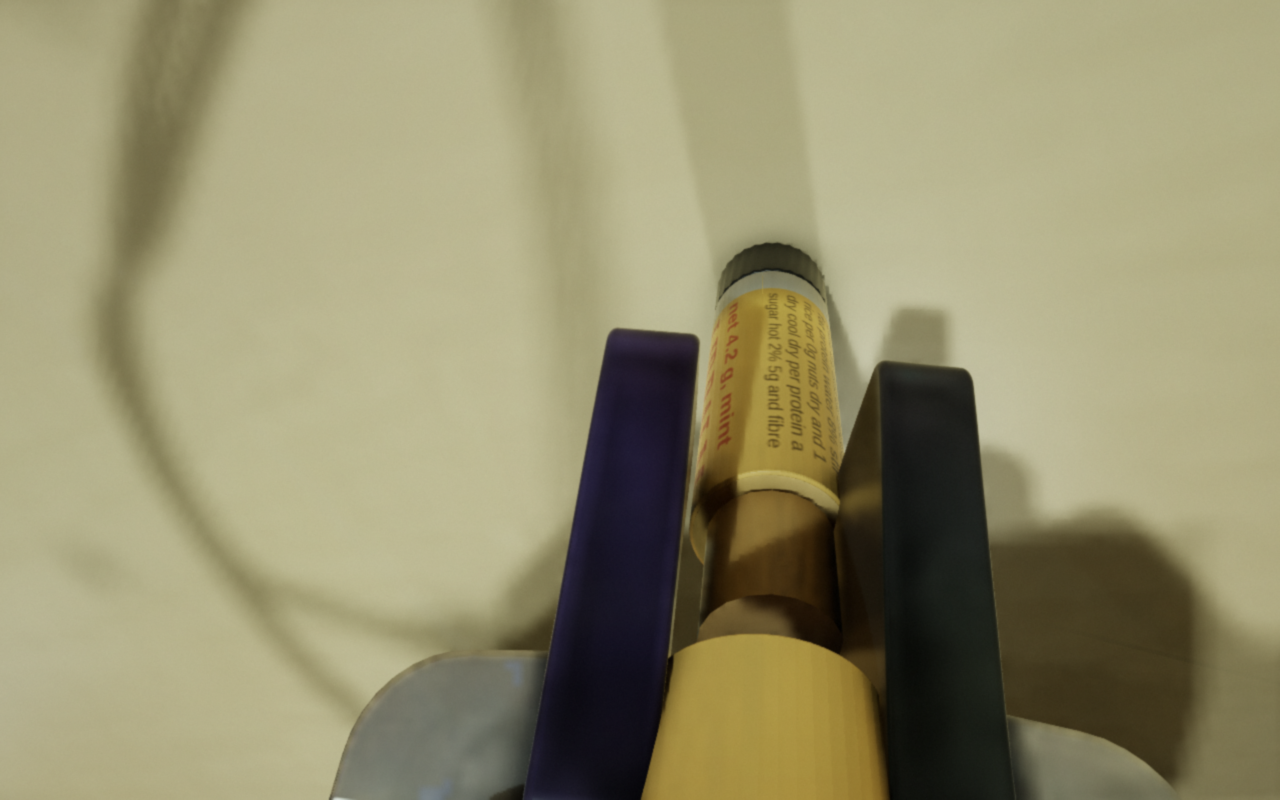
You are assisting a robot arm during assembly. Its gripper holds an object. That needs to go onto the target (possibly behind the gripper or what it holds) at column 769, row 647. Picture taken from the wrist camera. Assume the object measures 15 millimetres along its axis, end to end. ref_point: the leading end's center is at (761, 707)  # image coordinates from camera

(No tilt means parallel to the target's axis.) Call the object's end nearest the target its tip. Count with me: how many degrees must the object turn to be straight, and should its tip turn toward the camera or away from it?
3 degrees, away from the camera.

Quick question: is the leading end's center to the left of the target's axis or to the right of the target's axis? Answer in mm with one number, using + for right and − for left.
-0.5

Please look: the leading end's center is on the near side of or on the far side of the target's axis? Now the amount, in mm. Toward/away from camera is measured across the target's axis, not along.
6.5 mm to the near side

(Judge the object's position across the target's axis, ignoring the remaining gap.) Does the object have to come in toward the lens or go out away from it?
out

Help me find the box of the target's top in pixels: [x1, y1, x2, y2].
[697, 595, 842, 695]

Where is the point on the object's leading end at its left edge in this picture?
(645, 699)

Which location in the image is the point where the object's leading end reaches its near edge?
(762, 629)

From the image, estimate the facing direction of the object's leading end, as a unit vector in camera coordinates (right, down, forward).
[0.13, -0.58, 0.80]

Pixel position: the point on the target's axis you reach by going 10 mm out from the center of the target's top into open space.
(769, 756)

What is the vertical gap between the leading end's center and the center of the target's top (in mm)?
11.0

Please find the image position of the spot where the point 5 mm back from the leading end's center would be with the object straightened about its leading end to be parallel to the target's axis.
(761, 774)

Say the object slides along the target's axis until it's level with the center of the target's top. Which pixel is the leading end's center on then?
(763, 587)
